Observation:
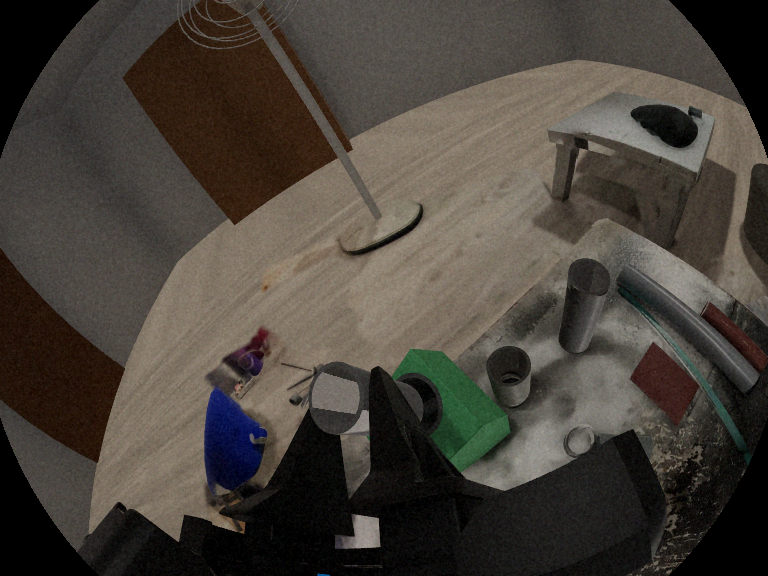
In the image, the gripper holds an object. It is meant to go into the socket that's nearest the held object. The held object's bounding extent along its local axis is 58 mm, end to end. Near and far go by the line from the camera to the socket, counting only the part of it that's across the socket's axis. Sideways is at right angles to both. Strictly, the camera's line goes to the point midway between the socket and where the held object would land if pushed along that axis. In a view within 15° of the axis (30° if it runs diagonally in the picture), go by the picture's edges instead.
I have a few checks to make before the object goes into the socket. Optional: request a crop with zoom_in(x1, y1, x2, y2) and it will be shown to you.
zoom_in(300, 290, 500, 490)
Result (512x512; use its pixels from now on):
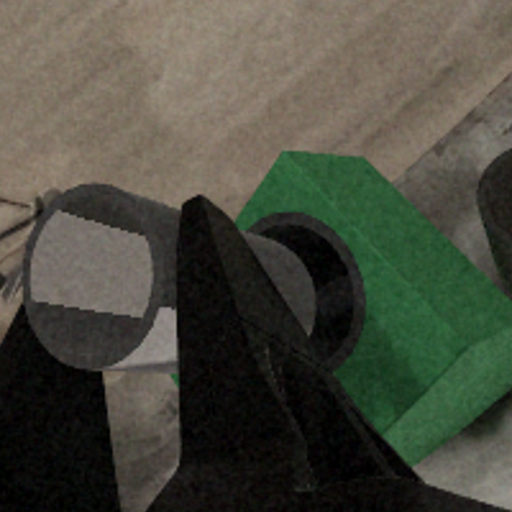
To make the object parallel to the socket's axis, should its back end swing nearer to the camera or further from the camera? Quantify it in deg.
Further, 13°
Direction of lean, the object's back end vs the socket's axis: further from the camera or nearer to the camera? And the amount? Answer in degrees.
Nearer, 13°
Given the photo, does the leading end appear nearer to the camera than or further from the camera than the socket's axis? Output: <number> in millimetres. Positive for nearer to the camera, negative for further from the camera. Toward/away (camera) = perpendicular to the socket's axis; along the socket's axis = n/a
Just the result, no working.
1.8
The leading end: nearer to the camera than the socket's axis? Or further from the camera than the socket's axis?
Nearer
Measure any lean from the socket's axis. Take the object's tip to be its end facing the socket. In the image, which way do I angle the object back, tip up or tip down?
Tip up
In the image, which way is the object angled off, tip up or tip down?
Tip down
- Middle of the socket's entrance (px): (290, 296)
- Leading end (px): (251, 304)
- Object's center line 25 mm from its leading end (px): (192, 295)
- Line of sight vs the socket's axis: 39°
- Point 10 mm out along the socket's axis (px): (265, 299)
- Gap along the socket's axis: 17.2 mm
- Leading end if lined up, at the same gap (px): (245, 302)
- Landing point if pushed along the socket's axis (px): (296, 298)
